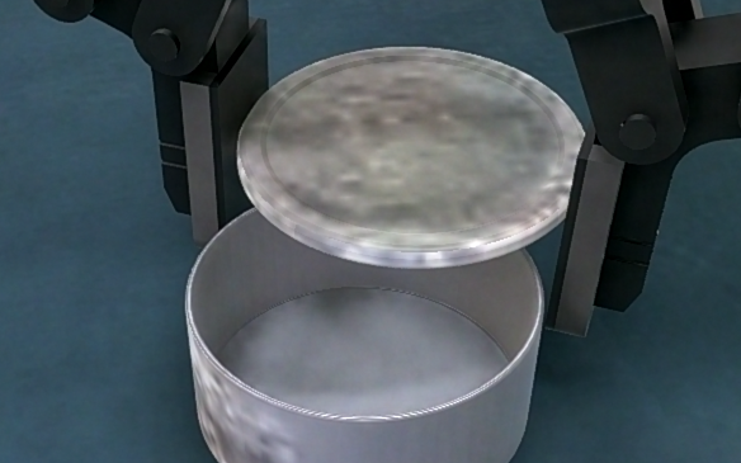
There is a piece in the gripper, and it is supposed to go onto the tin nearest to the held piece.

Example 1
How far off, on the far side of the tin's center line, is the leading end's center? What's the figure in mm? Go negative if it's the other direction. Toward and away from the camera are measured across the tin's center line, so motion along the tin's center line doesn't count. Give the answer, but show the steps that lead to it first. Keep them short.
Leading end at (409, 155), tin at (362, 288)
Gap along the axis ≈ 8.0 mm
Pushed straight on, it lands at (408, 193)
Its miss has a component of 96.4 px to the far side
Scale that way ≈ 3.82 px/mm
Offset = 96.4 / 3.82 = 25.2 mm
Final answer: 25.2
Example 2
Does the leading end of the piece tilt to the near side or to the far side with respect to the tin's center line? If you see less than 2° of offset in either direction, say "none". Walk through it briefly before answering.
If it were straight, the piece would be seen about 54° from end-on
It's seen about 54° from end-on
Its tail end leans 54 - 54 = 0°
Final answer: none
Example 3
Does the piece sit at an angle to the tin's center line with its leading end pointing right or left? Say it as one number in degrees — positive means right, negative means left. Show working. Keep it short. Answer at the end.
Leading end at (409, 155)
10 mm back along its center line: (413, 105)
If it were straight, that would be at (412, 104)
The difference has a component of 1.0 px right
At about 6.17 px/mm, that's 1.0 / 6.17 = 0.2 mm
Its tail end leans asin(0.2 / 10) = 1° that way, so its leading end points left
Final answer: -1
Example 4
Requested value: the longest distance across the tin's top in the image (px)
357 px
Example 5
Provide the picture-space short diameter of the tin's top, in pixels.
236 px
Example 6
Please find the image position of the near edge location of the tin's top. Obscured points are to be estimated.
(355, 421)
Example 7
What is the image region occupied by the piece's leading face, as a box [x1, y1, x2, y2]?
[237, 60, 586, 269]
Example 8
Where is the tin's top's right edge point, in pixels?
(546, 293)
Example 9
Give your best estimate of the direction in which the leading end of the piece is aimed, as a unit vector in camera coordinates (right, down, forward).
[0.05, 0.69, 0.72]
